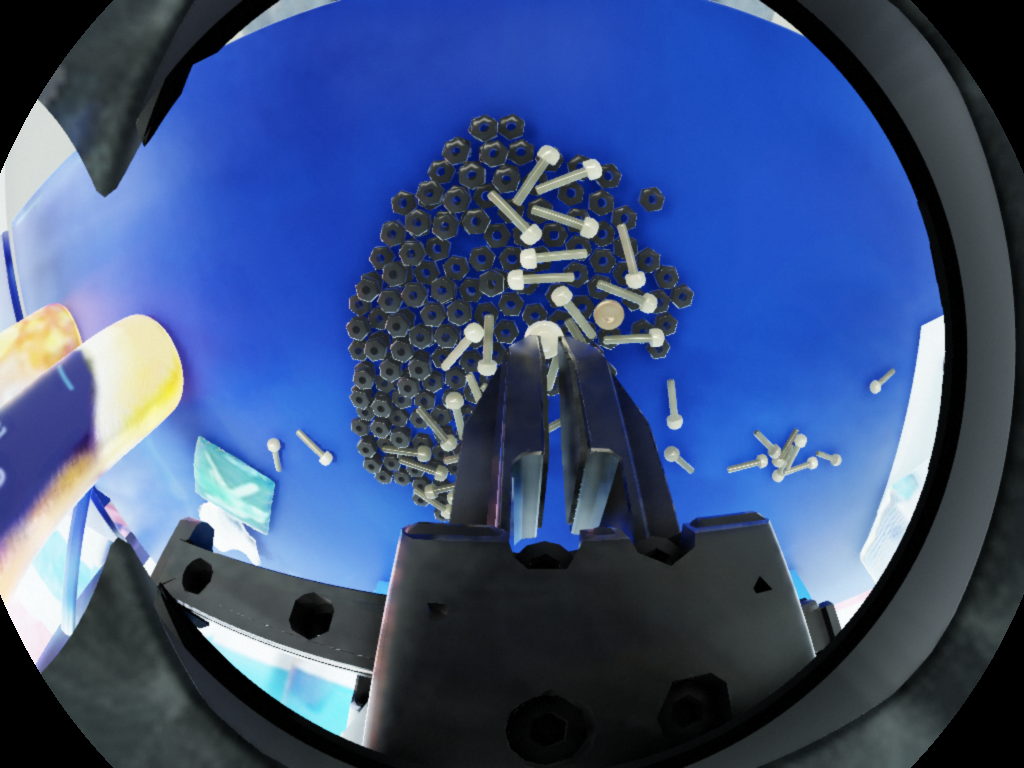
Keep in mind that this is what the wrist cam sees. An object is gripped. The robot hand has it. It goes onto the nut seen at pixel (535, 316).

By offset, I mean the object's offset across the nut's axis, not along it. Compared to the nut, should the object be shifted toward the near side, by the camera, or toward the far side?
Toward the near side, 3.2 mm.
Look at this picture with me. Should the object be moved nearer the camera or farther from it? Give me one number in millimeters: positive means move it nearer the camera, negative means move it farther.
+3.2 mm
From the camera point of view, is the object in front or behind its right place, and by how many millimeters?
Behind, 3.2 mm
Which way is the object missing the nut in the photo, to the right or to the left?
It's missing it to the right.
